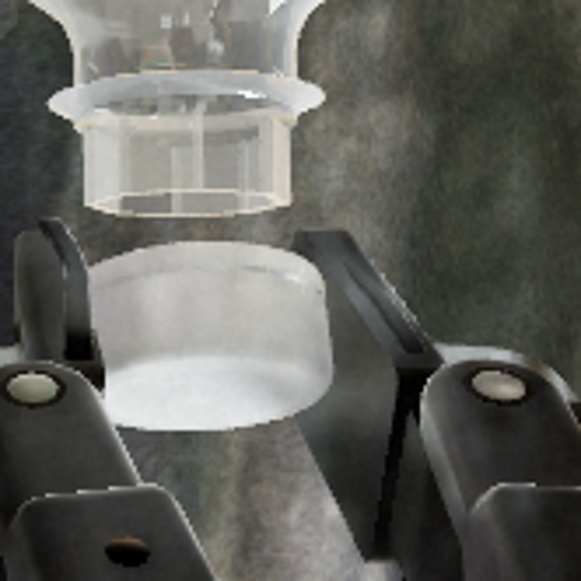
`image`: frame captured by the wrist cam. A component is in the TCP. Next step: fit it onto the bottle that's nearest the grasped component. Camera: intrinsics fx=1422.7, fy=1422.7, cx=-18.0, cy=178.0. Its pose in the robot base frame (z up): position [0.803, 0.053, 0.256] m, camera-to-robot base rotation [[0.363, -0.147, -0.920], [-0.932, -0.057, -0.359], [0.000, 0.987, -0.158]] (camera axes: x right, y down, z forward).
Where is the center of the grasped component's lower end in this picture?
(193, 292)
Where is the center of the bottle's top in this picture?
(188, 204)
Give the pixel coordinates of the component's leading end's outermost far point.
(196, 336)
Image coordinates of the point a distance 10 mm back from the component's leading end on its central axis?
(199, 377)
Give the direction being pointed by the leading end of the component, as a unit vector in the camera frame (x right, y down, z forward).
[-0.01, -0.89, 0.45]
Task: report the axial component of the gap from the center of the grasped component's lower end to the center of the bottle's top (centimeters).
1.01 cm
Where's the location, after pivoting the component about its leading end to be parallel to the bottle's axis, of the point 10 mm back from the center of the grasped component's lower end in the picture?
(195, 382)
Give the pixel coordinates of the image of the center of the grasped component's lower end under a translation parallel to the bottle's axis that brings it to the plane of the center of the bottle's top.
(191, 203)
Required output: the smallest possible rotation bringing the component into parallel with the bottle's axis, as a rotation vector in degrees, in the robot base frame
[6, -17, 0]
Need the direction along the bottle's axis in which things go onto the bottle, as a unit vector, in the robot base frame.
[0.00, 0.00, -1.00]
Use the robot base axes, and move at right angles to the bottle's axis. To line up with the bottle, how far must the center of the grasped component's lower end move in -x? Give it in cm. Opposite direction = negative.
+0.04
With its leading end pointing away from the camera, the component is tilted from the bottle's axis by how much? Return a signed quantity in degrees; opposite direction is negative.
+17
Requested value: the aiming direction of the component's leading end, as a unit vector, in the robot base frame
[-0.28, -0.10, -0.95]
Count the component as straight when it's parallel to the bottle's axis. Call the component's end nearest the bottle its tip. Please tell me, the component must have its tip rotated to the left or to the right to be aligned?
To the right.
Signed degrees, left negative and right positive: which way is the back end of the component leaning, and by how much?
+3°
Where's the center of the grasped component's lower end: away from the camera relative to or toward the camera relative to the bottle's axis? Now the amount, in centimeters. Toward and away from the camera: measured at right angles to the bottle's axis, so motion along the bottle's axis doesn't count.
Unclear from this view: somewhere between 0.80 cm toward and 0.50 cm away. I'd look again from closer, or from another side.
